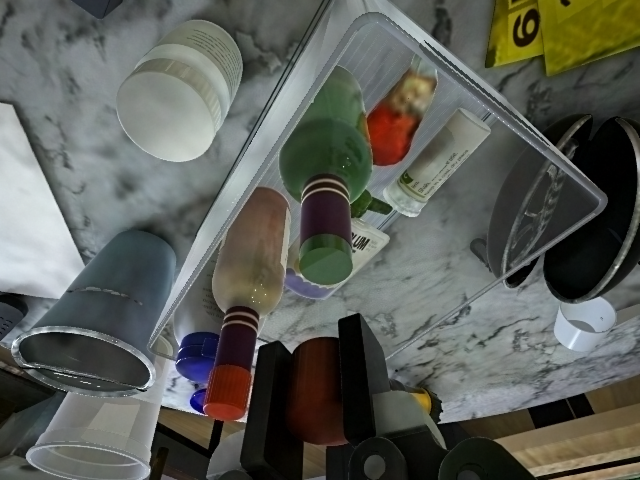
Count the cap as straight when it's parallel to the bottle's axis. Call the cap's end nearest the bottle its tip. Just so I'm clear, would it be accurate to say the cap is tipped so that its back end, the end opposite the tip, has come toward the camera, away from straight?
Yes
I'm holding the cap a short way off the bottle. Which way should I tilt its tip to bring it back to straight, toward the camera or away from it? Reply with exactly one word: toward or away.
toward
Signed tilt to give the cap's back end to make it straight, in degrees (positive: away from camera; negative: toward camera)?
+8°
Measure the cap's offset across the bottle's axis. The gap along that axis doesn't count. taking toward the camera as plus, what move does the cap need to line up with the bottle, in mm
+7.9 mm
